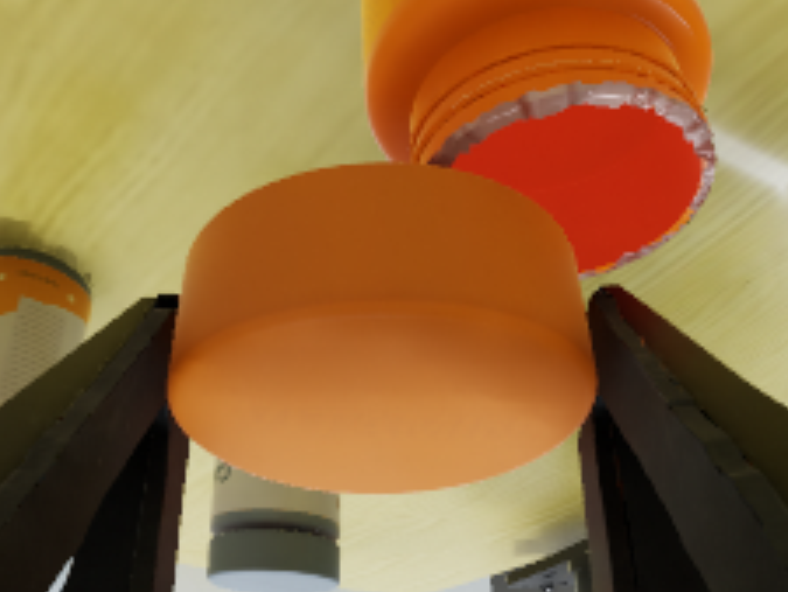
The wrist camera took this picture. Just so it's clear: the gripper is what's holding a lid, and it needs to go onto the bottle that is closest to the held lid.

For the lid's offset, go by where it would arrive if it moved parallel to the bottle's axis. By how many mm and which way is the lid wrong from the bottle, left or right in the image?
25.5 mm left
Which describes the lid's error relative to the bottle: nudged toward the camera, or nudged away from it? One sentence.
It's nudged away from the camera.
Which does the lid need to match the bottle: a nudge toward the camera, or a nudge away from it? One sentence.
It needs a nudge toward the camera.
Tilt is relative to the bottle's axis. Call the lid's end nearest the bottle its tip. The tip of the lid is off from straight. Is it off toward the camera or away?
away
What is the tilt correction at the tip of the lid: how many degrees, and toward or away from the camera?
2.6° toward the camera
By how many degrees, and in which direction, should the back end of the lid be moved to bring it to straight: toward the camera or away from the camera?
2.6°, away from the camera
